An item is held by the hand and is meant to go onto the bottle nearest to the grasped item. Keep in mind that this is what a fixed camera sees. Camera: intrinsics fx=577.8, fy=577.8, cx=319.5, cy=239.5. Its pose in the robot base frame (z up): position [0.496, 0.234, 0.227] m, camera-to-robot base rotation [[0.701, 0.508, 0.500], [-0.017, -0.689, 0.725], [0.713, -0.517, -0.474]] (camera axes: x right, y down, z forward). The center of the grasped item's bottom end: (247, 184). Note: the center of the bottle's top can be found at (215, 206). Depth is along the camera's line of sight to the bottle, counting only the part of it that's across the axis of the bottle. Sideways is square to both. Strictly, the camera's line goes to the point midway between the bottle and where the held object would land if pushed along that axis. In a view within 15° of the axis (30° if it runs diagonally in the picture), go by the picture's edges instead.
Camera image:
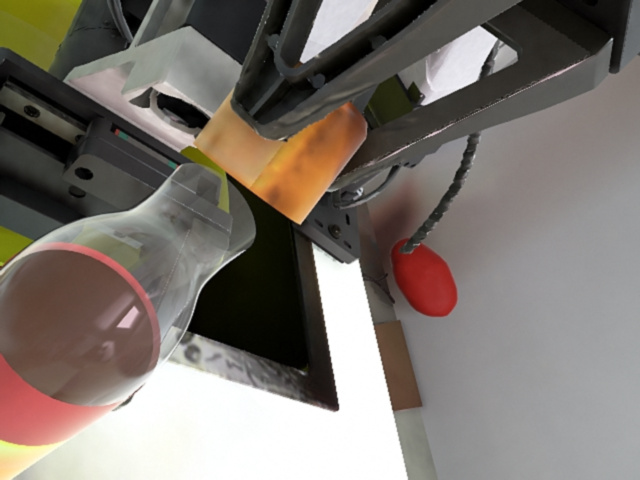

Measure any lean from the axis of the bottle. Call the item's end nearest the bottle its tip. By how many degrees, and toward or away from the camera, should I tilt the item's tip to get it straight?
28 degrees, away from the camera.
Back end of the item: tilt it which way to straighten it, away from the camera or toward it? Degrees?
Toward the camera, 28°
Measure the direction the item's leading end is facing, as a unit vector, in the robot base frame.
[0.00, -0.50, -0.86]
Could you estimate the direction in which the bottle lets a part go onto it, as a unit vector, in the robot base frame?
[0.00, 0.00, -1.00]
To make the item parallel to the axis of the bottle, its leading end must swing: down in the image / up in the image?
Up
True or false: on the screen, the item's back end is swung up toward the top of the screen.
True
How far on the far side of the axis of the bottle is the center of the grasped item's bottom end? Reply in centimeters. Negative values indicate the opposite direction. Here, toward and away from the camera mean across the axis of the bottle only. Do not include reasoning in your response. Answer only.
0.20
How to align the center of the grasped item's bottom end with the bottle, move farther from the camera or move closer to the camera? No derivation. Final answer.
Closer
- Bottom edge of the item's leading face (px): (300, 224)
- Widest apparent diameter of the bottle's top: 108 px
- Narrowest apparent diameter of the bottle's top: 60 px
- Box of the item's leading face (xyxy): [192, 142, 300, 224]
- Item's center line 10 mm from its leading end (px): (272, 150)
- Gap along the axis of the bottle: 0.99 cm
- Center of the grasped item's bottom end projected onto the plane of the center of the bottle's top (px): (221, 206)
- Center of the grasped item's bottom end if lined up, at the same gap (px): (241, 183)
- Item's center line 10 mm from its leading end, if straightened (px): (275, 159)
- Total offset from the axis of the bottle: 0.22 cm
